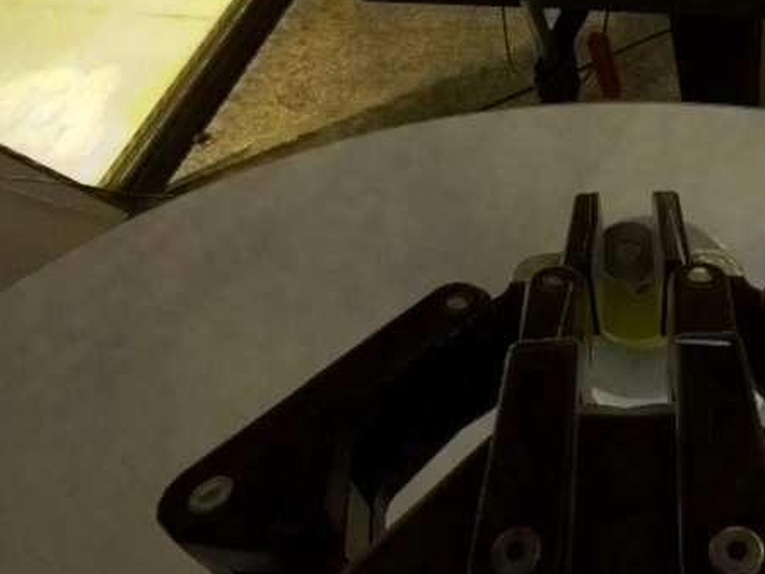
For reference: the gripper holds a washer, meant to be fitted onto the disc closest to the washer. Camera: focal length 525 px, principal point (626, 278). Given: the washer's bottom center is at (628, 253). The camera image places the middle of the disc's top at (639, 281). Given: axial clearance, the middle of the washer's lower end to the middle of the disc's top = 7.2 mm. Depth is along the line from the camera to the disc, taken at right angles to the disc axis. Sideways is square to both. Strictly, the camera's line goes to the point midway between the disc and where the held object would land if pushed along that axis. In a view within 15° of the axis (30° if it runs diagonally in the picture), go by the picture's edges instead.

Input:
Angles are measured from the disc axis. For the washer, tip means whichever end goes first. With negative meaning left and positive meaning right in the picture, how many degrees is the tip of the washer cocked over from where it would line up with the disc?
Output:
-9°

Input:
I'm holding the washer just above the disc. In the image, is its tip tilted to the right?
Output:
No

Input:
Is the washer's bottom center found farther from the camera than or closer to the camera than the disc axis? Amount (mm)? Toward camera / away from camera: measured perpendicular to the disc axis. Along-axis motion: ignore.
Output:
7 mm farther

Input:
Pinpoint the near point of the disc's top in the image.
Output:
(663, 333)

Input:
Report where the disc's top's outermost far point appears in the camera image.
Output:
(617, 235)

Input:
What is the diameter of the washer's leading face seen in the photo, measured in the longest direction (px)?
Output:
64

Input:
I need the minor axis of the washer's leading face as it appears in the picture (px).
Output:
59

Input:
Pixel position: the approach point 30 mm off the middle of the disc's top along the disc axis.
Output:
(616, 235)

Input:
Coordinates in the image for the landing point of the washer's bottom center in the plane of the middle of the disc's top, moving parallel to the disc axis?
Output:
(632, 263)
